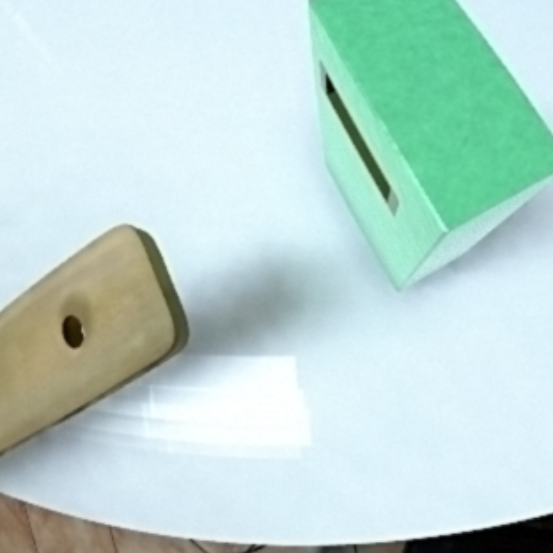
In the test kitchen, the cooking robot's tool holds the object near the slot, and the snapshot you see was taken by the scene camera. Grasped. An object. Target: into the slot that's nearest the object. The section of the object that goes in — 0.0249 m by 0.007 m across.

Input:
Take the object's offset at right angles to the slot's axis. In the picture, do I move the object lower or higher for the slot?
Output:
Move it higher in the picture.
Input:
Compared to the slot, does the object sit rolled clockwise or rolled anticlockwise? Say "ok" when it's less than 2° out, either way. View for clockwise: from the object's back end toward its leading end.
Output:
Clockwise
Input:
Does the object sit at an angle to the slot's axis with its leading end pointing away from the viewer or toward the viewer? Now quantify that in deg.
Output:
2° toward
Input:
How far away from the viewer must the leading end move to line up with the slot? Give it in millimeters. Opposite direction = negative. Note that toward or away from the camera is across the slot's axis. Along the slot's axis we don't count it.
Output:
+2
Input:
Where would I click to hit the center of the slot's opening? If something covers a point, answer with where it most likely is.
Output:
(355, 136)
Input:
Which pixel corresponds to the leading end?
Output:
(164, 277)
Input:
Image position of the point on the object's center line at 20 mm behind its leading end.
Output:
(87, 325)
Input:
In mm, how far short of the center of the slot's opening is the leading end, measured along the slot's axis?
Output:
43 mm
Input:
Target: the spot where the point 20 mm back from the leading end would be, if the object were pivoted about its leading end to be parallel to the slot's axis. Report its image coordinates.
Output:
(86, 327)
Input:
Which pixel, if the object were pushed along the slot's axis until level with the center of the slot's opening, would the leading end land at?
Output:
(370, 164)
